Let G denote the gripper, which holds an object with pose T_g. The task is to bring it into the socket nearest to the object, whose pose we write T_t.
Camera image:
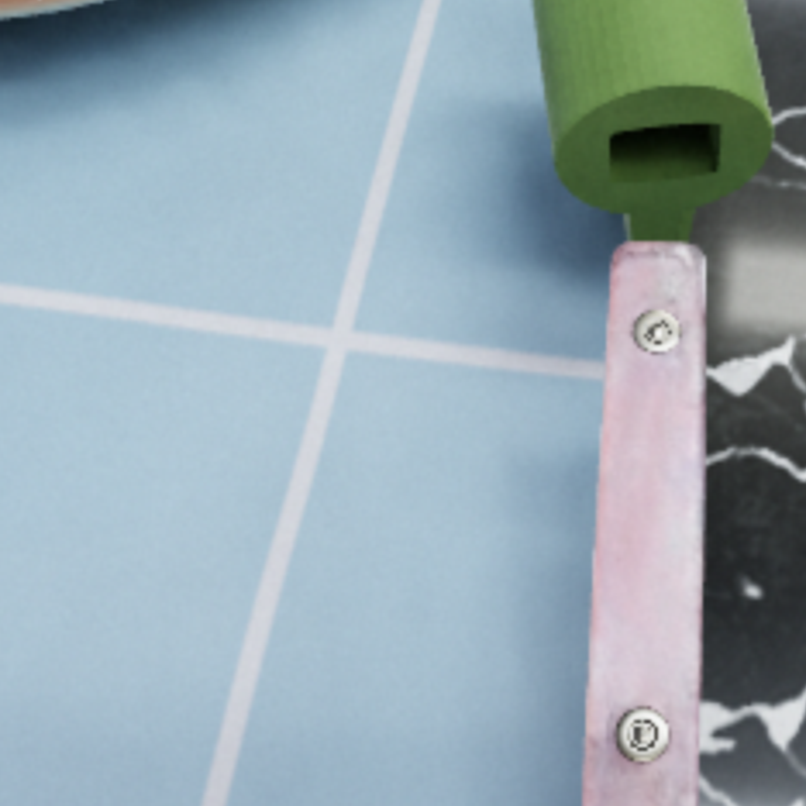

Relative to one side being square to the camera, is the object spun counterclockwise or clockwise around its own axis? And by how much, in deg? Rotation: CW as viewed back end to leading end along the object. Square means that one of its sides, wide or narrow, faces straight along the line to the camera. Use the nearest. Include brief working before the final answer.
Across its leading end, its midline runs from (615, 254) to (703, 257)
Square to the camera, that would run from (615, 254) to (703, 257)
So it's rolled about 0°
Answer: 0 degrees
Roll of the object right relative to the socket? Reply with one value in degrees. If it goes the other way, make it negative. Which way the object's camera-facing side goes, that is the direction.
-1
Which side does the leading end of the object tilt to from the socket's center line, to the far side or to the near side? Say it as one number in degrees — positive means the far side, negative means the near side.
-2
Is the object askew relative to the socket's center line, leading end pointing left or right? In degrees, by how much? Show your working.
Leading end at (659, 255)
50 mm back along its center line: (645, 668)
If it were straight, that would be at (726, 655)
The difference has a component of 82.9 px left
At about 9.49 px/mm, that's 82.9 / 9.49 = 8.7 mm
Its back end leans asin(8.7 / 50) = 10° that way, so its leading end points right
Answer: Right, 10 degrees
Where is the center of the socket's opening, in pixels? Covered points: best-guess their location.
(665, 153)
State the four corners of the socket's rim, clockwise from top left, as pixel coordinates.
(608, 131), (722, 119), (717, 174), (609, 185)
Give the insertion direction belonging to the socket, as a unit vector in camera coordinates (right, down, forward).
[-0.17, -0.85, 0.50]
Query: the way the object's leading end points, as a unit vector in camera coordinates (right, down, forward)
[0.00, -0.88, 0.47]
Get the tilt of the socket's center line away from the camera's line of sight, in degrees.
55 degrees
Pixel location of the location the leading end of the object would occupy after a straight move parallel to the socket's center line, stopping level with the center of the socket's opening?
(642, 155)
